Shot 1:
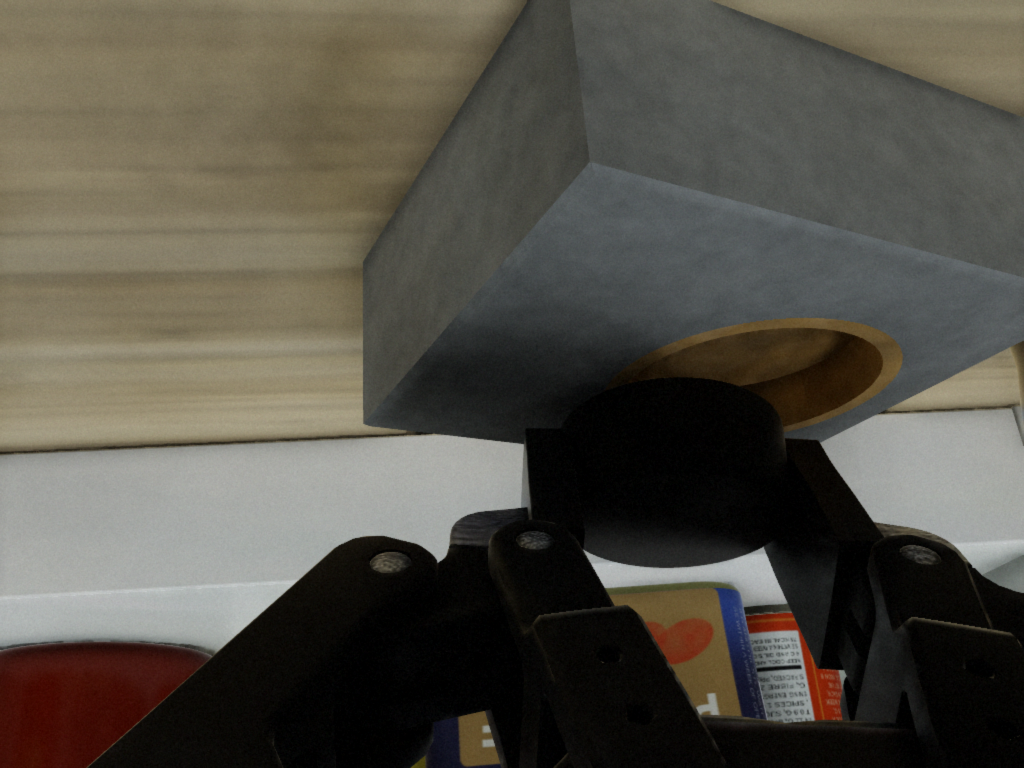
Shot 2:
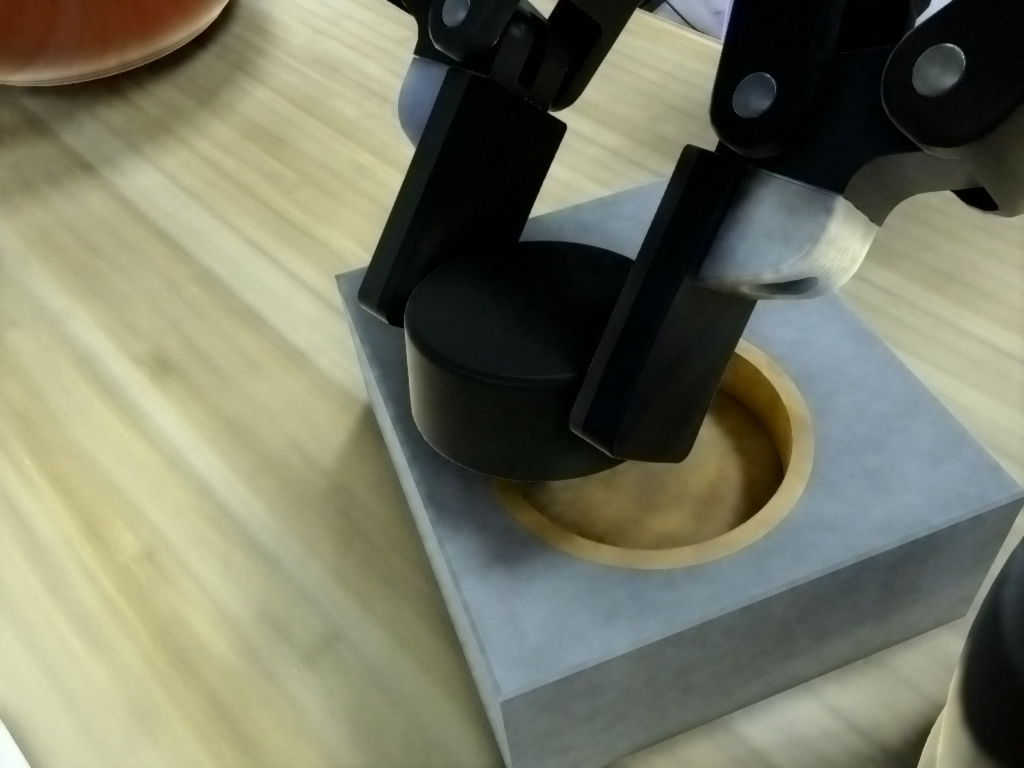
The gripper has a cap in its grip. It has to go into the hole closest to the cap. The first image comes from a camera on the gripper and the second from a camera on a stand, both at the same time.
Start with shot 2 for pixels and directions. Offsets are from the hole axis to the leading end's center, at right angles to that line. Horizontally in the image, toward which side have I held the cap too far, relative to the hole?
The left.
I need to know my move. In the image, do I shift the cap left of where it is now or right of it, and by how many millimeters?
Right of it, 15.3 mm
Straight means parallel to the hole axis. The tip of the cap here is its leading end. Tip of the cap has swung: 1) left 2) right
1
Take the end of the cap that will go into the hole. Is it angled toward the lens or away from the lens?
Toward the lens
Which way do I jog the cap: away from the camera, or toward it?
toward
